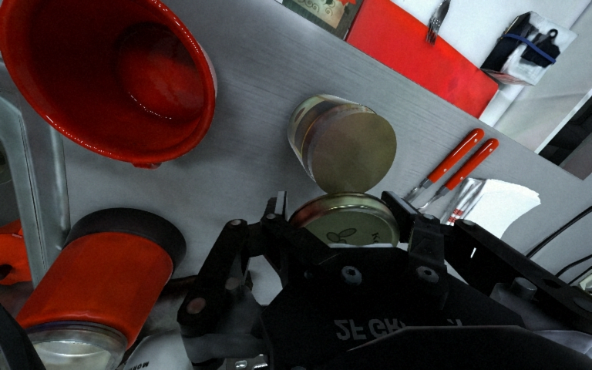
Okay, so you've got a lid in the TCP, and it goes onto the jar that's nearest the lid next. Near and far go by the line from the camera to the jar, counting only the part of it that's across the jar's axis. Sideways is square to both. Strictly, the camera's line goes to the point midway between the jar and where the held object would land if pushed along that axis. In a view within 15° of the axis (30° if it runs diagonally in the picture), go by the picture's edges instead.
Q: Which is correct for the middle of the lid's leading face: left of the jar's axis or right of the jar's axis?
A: left

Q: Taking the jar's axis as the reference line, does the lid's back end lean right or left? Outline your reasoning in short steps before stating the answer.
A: Leading end at [339, 232]
10 mm back along its center line: [342, 244]
If it were straight, that would be at [345, 243]
The difference has a component of 3.6 px left
At about 1.51 px/mm, that's 3.6 / 1.51 = 2.4 mm
Its back end leans asin(2.4 / 10) = 14° that way, so its leading end points right
Final answer: left

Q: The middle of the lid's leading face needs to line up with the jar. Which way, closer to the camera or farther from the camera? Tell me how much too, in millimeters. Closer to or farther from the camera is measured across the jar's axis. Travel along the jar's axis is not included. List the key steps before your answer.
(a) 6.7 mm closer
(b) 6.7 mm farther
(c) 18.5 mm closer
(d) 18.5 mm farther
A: Leading end at [339, 232], jar at [355, 159]
Gap along the axis ≈ 31.0 mm
Pushed straight on, it lands at [324, 206]
Its miss has a component of 18.7 px farther from the camera
Scale that way ≈ 1.01 px/mm
Offset = 18.7 / 1.01 = 18.5 mm
Final answer: c
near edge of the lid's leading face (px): [308, 201]
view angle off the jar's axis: 36°
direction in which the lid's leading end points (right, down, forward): [-0.02, -0.61, 0.79]
